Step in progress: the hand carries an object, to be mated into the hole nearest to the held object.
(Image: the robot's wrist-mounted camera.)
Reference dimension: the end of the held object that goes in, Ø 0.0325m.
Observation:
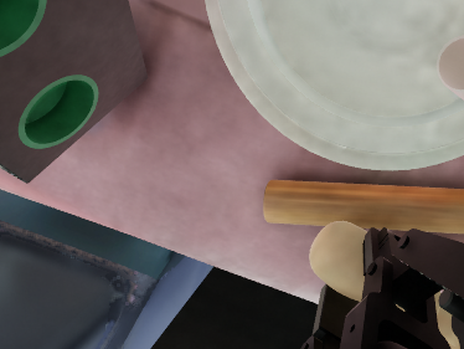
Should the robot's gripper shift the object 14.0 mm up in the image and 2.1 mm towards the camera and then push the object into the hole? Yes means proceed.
No. That move goes the wrong way. Shift the object 14.0 mm down in the image and 2.1 mm towards the camera. Then slide it straight in.

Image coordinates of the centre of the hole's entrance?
[62, 112]

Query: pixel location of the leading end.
[316, 237]

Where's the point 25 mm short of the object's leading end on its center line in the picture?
[357, 263]

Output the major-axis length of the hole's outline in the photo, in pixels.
81

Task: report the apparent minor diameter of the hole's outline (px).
47

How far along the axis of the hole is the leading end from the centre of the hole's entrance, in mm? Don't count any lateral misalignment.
128.6 mm

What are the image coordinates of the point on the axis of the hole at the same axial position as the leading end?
[302, 262]

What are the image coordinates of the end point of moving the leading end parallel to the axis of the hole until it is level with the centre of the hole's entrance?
[86, 90]

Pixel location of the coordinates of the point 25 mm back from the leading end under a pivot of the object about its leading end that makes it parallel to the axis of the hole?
[357, 263]

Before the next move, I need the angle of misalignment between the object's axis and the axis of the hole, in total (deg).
0
